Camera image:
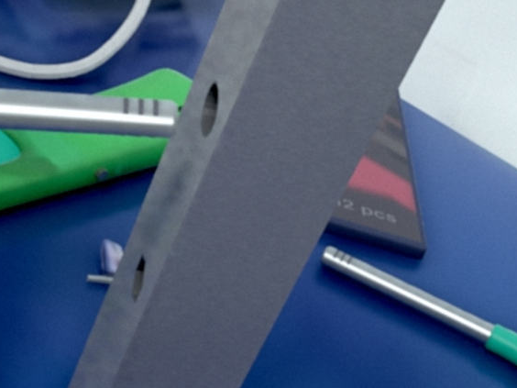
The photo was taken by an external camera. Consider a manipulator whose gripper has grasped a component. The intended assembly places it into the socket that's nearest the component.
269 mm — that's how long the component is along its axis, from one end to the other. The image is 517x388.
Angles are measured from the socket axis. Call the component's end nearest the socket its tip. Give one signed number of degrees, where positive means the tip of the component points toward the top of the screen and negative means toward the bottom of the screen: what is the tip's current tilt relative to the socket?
9
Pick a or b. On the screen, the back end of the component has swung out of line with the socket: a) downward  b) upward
a
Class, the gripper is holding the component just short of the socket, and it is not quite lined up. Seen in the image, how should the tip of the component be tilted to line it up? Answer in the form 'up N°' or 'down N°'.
down 9°
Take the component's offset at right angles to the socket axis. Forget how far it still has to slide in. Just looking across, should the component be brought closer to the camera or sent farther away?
farther away
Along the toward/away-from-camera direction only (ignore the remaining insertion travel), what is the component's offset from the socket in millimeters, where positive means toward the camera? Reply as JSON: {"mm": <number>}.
{"mm": 1.6}
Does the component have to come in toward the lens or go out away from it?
out
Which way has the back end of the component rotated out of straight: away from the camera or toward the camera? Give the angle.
Away from the camera, 4°
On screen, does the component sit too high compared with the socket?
No
